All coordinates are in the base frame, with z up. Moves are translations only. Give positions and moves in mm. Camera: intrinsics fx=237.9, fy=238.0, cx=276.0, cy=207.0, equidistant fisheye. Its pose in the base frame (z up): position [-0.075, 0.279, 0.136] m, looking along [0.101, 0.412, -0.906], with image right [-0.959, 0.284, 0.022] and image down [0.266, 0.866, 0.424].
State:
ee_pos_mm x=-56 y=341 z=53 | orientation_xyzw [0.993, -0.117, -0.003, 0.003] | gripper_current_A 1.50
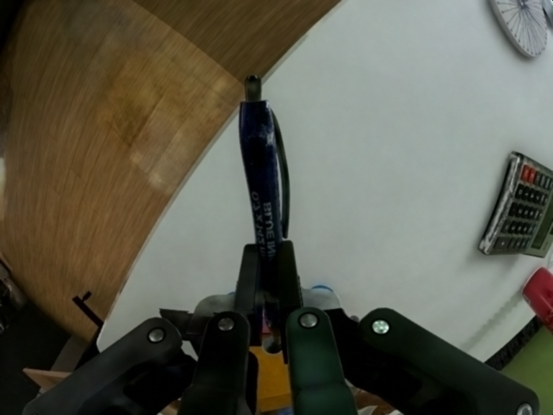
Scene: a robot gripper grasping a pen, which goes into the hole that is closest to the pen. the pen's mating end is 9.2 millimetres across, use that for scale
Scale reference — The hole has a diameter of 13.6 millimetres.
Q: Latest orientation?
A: [0.993, -0.117, -0.003, 0.003]

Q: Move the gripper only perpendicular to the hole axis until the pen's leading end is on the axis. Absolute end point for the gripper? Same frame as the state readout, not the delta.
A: x=-53 y=340 z=52
